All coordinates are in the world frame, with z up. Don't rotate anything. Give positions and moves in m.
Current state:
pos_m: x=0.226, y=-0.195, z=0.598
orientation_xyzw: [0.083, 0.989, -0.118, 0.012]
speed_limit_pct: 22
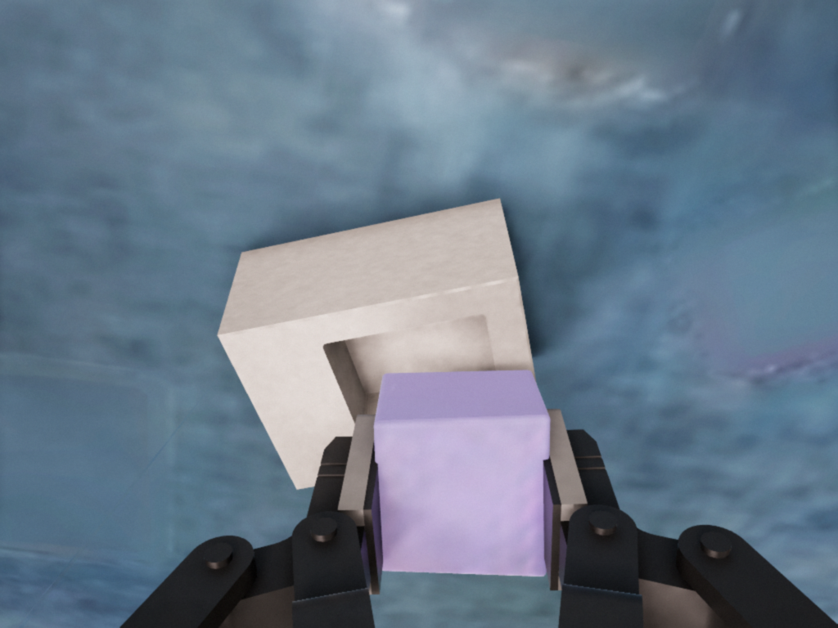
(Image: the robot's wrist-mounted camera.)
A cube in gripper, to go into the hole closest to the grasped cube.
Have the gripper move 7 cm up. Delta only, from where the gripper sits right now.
x=0.000, y=0.000, z=0.070

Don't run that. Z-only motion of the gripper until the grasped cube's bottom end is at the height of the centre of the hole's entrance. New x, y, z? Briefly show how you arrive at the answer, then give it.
Now at x=0.226, y=-0.195, z=0.598
Move by x=0.000, y=0.000, z=-0.017
x: 0.226 + 0.000 = 0.226
y: -0.195 + 0.000 = -0.195
z: 0.598 - 0.017 = 0.581
=> x=0.226, y=-0.195, z=0.581
